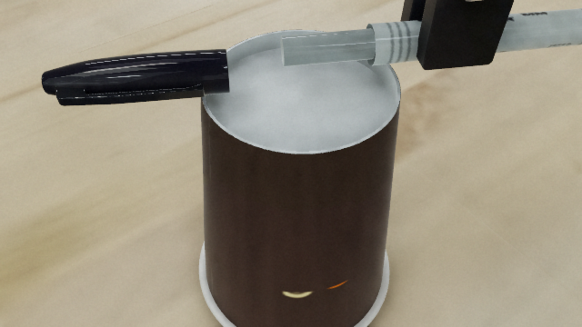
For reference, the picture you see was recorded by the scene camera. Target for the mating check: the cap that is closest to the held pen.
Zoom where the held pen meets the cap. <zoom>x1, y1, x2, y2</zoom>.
<zoom>160, 0, 360, 200</zoom>
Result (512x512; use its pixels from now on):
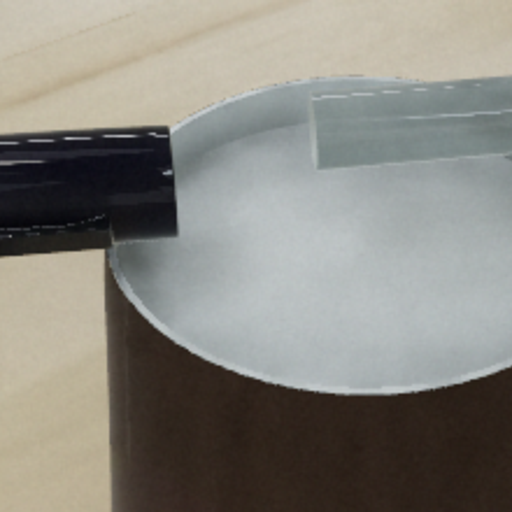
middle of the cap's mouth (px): (174, 181)
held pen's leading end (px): (312, 131)
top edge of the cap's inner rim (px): (170, 135)
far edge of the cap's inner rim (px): (174, 181)
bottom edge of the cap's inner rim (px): (178, 228)
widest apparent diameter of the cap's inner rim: 92 px
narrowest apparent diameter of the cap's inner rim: 2 px
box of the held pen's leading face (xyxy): [308, 92, 317, 170]
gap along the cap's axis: 16 mm
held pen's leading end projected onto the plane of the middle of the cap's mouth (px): (171, 140)
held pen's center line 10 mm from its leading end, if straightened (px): (398, 126)
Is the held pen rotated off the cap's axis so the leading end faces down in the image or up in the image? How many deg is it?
1.2° down
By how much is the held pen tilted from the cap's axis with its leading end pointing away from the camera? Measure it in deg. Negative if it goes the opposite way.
1.6
